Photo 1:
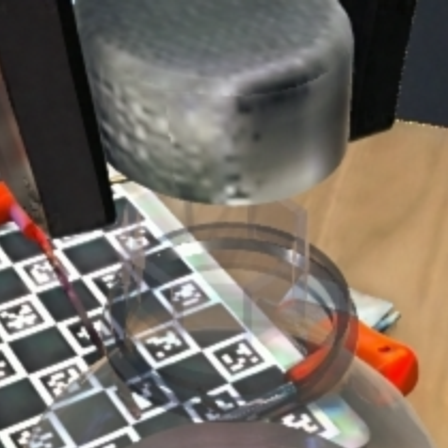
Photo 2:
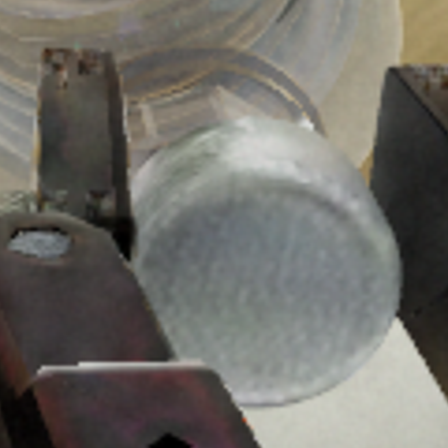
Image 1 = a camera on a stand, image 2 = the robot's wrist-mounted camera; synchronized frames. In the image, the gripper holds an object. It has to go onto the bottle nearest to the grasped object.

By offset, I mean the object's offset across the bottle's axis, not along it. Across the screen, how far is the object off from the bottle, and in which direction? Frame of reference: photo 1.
0.9 mm to the right
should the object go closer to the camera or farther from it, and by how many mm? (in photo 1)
closer to the camera, 3.5 mm
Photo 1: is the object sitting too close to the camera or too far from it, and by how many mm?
too far from the camera, 3.5 mm
